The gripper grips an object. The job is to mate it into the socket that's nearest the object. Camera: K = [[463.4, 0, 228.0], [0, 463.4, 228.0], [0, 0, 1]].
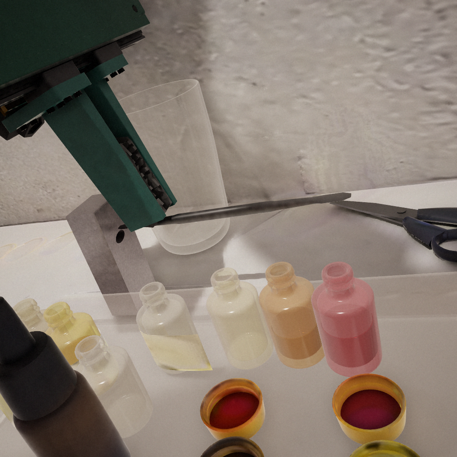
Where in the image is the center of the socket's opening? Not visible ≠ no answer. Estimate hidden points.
(120,236)
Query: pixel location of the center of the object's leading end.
(119,227)
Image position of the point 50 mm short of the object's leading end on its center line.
(194,216)
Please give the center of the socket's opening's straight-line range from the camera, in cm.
28.5 cm
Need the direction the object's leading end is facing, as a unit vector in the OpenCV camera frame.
[-0.91, 0.11, 0.39]
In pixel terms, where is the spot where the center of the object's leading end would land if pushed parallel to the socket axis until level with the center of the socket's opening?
(116,227)
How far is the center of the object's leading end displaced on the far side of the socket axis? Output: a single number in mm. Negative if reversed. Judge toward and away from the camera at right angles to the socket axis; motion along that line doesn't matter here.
-2.9
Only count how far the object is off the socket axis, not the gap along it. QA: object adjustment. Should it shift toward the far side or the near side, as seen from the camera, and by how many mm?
Far side, 2.9 mm
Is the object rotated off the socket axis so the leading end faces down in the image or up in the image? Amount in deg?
down, 0.9°
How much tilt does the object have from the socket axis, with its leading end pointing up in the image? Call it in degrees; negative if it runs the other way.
-0.9
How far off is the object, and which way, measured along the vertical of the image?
5.6 mm toward the top
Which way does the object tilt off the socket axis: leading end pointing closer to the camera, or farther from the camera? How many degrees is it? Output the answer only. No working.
farther, 0.6°
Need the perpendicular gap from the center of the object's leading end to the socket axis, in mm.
6.3 mm
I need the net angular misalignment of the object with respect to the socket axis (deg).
1.1°
